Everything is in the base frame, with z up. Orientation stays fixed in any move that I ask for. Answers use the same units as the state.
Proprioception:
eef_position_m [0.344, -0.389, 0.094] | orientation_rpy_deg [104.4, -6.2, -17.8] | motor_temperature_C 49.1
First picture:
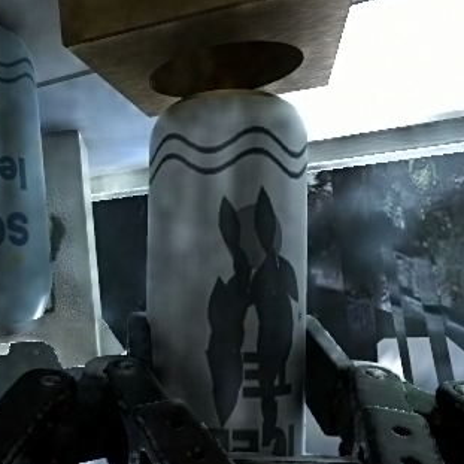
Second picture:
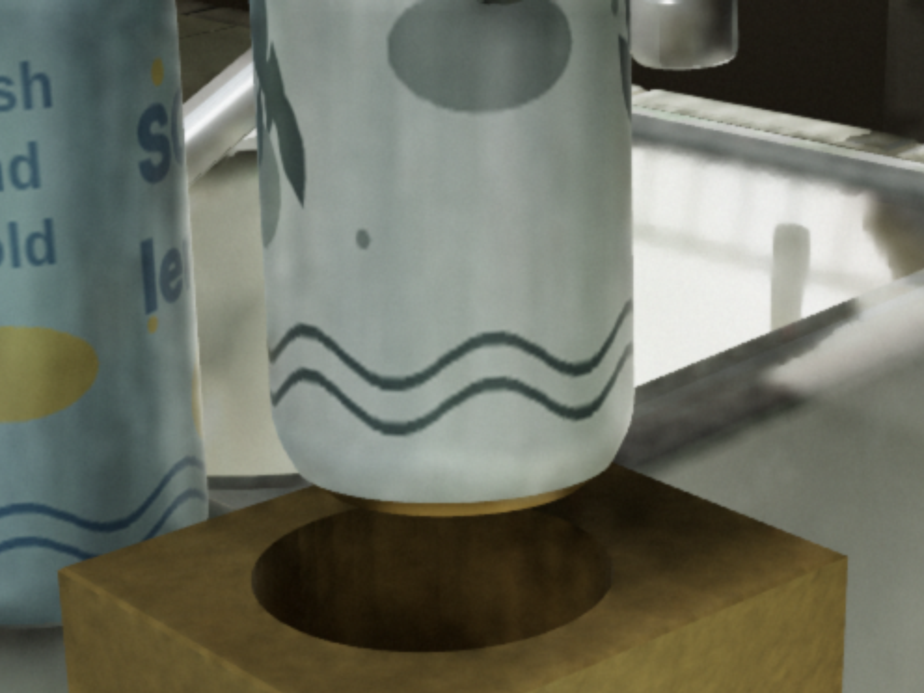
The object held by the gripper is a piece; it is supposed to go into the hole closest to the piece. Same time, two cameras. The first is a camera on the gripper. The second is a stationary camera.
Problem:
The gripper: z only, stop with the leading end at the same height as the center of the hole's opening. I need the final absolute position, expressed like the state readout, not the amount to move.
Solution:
[0.344, -0.389, 0.081]

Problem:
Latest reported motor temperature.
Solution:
49.1 C
